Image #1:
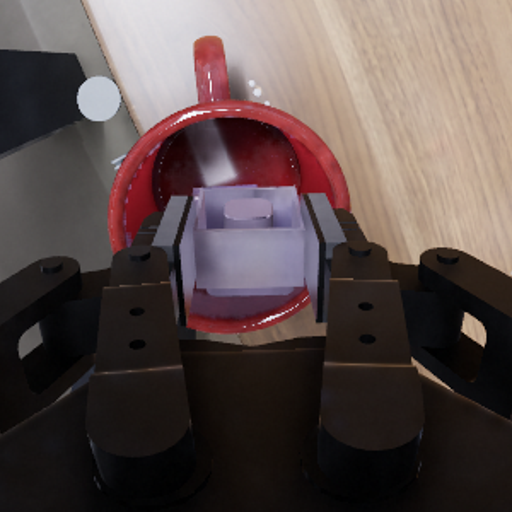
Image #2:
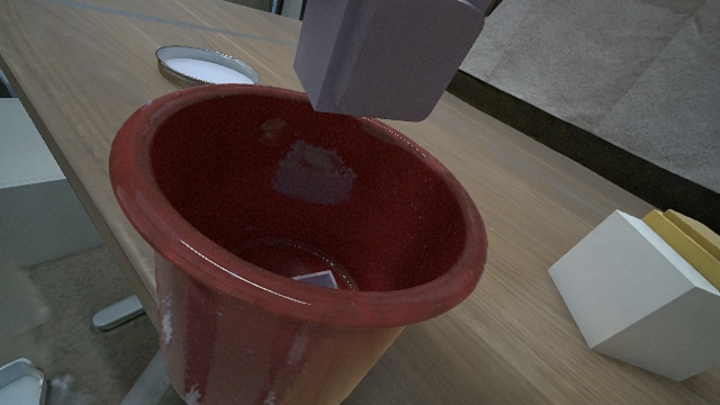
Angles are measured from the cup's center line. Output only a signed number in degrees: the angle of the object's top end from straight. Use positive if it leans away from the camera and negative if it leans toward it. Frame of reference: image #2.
-9

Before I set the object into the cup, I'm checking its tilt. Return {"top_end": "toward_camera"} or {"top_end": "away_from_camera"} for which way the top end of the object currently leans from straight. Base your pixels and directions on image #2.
{"top_end": "toward_camera"}

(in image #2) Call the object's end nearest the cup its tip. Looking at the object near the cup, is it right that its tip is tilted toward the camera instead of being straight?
No

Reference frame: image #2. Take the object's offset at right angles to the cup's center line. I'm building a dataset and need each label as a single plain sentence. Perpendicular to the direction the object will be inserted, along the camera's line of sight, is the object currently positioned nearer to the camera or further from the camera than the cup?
It is positioned further from the camera.

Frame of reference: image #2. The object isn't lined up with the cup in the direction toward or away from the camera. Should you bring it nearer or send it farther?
Nearer

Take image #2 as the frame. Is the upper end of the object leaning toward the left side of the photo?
No
